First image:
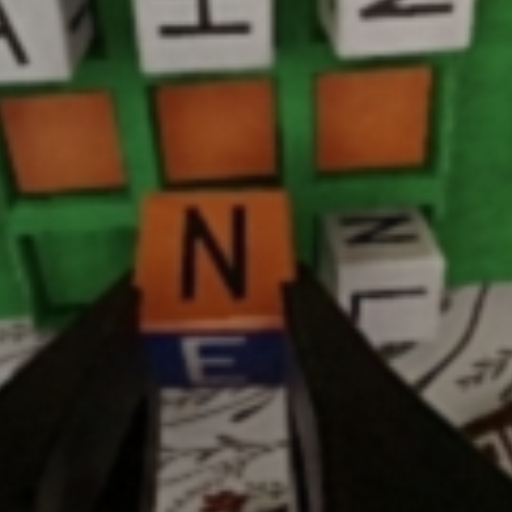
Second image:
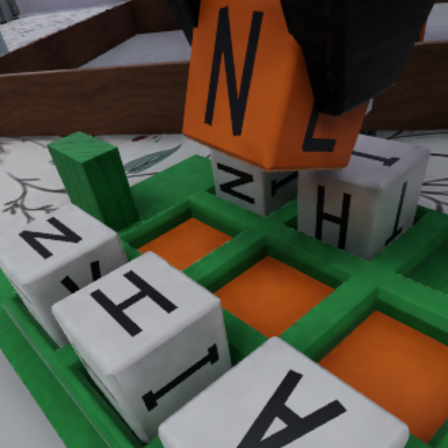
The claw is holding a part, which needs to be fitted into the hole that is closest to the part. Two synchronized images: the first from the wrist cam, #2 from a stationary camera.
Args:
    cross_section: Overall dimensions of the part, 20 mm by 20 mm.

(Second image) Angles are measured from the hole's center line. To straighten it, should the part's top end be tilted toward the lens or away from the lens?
Toward the lens, 13 degrees.
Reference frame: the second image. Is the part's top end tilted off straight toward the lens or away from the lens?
Away from the lens, 13 degrees.
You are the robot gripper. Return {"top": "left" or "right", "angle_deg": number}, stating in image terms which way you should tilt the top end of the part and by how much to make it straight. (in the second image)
{"top": "left", "angle_deg": 16}
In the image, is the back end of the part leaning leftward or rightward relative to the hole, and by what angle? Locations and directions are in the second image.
Rightward, 16°
